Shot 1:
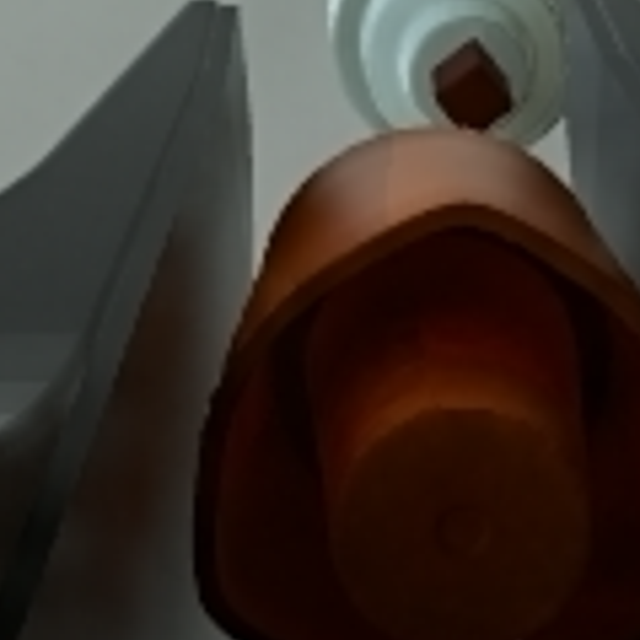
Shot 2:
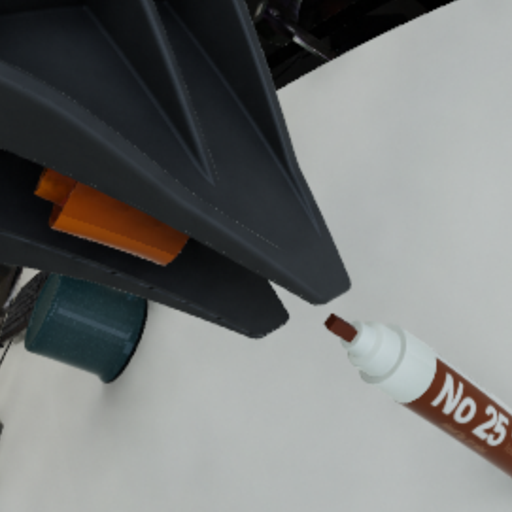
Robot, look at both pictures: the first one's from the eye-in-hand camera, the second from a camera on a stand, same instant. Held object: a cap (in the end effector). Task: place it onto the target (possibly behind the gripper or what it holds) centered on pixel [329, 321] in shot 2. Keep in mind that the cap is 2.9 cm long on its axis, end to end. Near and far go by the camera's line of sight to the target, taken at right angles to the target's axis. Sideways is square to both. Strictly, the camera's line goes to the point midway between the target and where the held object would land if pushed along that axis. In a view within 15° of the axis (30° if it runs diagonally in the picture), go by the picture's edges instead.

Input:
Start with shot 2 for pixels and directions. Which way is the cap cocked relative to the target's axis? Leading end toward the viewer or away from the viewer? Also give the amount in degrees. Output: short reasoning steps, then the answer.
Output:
If it were straight, the cap would be seen about 72° from end-on
It's seen about 72° from end-on
Its rear end leans 72 - 72 = 0°
Answer: 0°
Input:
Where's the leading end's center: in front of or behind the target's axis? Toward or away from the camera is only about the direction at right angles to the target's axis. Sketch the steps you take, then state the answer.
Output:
Shot 2: leading end at (178, 231), target at (329, 321)
Shot 1: leading end at (432, 293), target at (474, 103)
Let g be the gap along the axis, d the offset away from shot 2's camera, and s the offset downward in shot 2
s ≈ -1.3 mm
In shot 2 it looks 34.0 mm out along the axis: 0.83 g + 0.56 d = 34.0
In shot 1 it looks -3.4 mm across the axis (right is positive): 0.64 d + 0.77 s = -3.4
Solving: g = 43.5 mm, d = -3.7 mm
Answer: in front
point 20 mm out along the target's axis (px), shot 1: (491, 188)
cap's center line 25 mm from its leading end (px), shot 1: (455, 494)
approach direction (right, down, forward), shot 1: [-0.04, -0.18, 0.98]
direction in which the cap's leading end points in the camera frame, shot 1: [-0.04, -0.18, 0.98]
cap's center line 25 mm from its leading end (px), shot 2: (62, 179)
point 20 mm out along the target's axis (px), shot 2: (263, 282)
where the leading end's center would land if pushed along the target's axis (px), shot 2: (340, 321)
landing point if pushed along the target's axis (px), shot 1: (410, 81)
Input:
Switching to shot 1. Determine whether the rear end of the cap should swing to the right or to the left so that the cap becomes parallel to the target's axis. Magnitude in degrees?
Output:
0°
